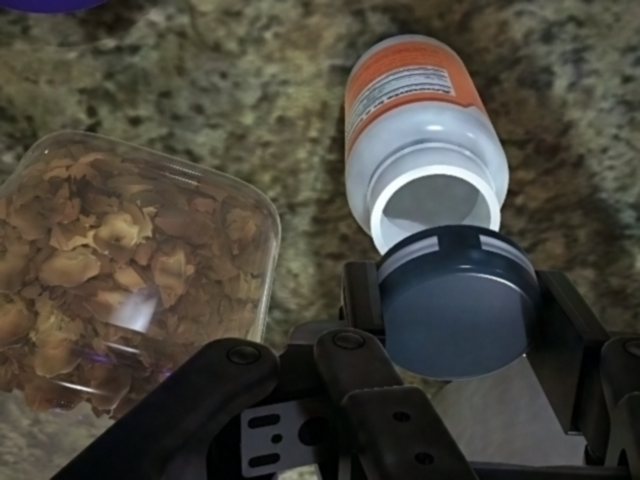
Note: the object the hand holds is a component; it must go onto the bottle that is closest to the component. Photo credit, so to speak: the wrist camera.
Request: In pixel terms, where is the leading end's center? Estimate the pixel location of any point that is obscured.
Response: (450, 285)

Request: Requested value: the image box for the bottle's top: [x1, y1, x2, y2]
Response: [370, 165, 500, 276]

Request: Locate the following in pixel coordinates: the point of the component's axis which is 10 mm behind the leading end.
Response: (455, 316)

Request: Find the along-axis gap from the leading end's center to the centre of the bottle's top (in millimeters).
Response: 33.9 mm

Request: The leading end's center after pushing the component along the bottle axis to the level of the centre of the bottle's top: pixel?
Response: (435, 215)

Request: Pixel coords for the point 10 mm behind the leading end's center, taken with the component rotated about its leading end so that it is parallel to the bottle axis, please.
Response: (456, 311)

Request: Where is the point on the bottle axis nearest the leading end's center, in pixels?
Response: (450, 294)

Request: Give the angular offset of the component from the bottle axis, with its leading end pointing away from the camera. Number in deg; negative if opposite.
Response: -9.0

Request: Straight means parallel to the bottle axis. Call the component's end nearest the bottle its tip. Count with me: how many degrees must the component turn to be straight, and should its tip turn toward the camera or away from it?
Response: 9.0 degrees, away from the camera.

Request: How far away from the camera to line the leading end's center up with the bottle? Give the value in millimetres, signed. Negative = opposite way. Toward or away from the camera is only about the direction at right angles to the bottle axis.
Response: 2.5

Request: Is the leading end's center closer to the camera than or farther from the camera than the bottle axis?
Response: closer
